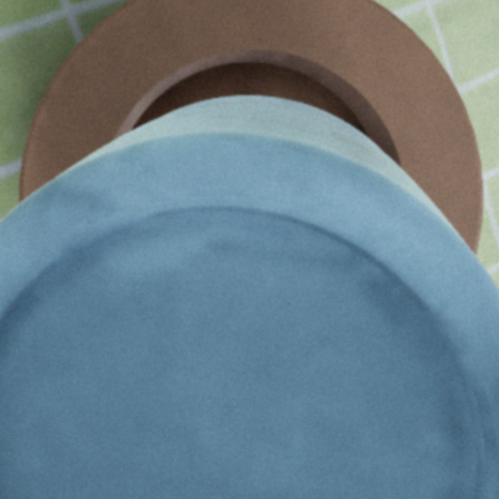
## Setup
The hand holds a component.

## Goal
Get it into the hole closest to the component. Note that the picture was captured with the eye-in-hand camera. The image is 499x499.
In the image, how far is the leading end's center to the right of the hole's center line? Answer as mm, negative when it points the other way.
-3.6

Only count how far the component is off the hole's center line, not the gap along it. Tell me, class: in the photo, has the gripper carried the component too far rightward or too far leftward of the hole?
It has carried it too far leftward.

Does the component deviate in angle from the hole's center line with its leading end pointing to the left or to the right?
right

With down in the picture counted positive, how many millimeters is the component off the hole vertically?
13.3 mm
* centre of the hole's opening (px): (253, 203)
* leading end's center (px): (247, 282)
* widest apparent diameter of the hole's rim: 305 px
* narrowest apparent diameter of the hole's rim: 300 px
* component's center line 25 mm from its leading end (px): (241, 310)
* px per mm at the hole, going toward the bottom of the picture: 3.9
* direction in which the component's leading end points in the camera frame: [0.05, -0.07, 1.00]

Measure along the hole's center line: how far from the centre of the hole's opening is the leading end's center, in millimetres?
Hard to tell from nearly end-on: roughly 23 to 41 mm. A look from the side would help.
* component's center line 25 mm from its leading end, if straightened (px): (254, 310)
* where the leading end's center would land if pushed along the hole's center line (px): (239, 255)
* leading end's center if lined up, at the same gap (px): (264, 217)
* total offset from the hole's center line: 13.8 mm
